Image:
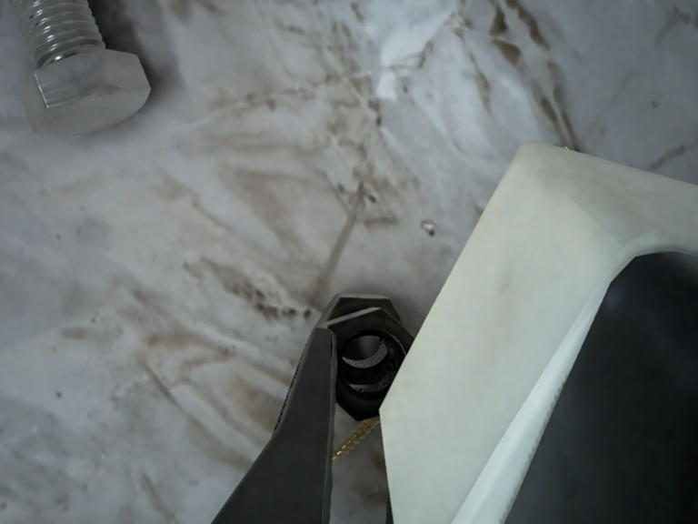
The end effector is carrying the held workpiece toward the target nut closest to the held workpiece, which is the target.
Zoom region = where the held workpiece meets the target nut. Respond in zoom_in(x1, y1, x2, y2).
zoom_in(250, 280, 470, 500)
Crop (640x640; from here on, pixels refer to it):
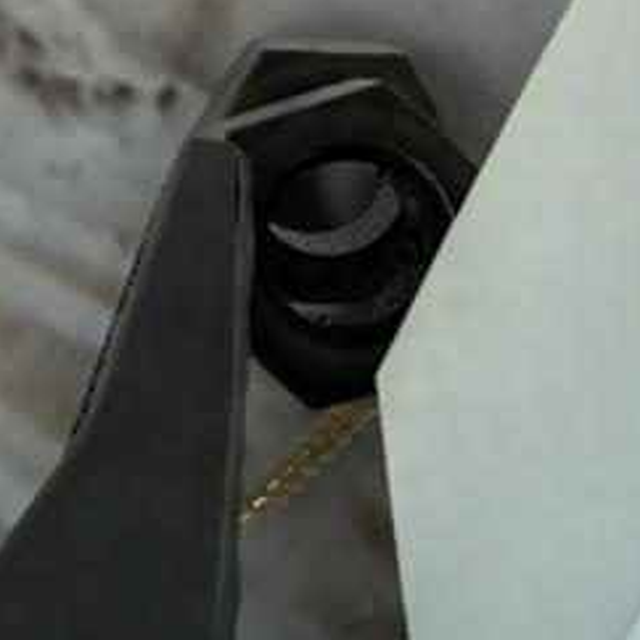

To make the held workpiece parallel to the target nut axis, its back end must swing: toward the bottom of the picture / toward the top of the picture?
down

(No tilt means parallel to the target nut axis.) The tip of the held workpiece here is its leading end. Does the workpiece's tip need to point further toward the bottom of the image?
No

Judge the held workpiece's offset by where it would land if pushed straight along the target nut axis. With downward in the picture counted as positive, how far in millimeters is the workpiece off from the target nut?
+2.3 mm

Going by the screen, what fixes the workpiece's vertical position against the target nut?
Bring it higher

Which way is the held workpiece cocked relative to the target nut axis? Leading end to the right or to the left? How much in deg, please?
2° left

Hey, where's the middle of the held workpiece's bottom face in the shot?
(324, 231)

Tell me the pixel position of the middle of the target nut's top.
(330, 180)

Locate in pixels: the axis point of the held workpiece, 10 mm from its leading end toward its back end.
(347, 244)

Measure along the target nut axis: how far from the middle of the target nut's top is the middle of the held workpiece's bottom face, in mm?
Can't tell exactly when looking along the axis: about 0 to 14 mm. A side view would help.

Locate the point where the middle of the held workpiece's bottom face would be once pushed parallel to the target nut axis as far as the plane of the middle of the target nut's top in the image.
(305, 208)

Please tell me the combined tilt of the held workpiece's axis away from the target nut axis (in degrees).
5
